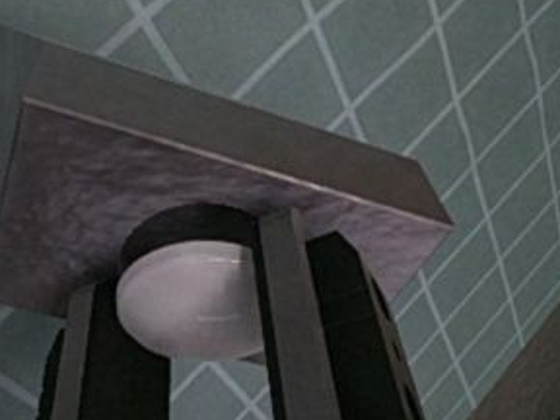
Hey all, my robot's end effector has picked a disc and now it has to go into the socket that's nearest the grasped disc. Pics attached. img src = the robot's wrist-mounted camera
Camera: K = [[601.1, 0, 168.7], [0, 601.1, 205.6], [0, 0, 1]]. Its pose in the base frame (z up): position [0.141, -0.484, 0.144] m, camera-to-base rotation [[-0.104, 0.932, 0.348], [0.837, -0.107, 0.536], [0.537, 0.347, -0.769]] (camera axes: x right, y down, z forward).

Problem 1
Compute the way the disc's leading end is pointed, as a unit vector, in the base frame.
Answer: [-0.41, 0.48, -0.78]
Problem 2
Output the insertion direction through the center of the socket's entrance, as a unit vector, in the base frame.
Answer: [-0.30, 0.50, -0.81]
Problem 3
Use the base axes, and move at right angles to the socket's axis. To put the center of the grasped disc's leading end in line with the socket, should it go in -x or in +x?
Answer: +x
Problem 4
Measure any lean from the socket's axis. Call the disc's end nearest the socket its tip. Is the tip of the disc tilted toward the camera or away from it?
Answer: toward
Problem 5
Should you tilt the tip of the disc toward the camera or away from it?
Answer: away
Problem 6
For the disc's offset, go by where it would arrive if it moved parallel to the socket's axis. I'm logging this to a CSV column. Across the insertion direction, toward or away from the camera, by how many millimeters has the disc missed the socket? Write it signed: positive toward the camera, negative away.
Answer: 2.6
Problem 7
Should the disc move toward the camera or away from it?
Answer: away
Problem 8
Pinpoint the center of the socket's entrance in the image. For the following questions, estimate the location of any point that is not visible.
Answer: x=201, y=269
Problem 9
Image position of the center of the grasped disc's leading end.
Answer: x=204, y=276
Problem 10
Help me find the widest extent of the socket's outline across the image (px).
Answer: 168 px
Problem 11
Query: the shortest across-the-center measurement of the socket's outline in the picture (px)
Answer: 121 px
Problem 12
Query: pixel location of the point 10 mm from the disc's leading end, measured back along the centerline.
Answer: x=205, y=324
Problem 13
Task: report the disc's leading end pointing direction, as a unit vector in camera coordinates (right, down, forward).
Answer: [0.03, -0.70, 0.71]
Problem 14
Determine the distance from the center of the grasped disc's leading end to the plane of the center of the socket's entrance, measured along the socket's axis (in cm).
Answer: 0.45 cm
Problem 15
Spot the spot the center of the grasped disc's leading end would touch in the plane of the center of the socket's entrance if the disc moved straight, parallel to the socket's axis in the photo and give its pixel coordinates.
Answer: x=203, y=258
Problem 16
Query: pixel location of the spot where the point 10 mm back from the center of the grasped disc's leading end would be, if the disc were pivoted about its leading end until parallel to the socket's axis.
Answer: x=207, y=320
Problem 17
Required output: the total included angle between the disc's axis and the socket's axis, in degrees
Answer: 6°
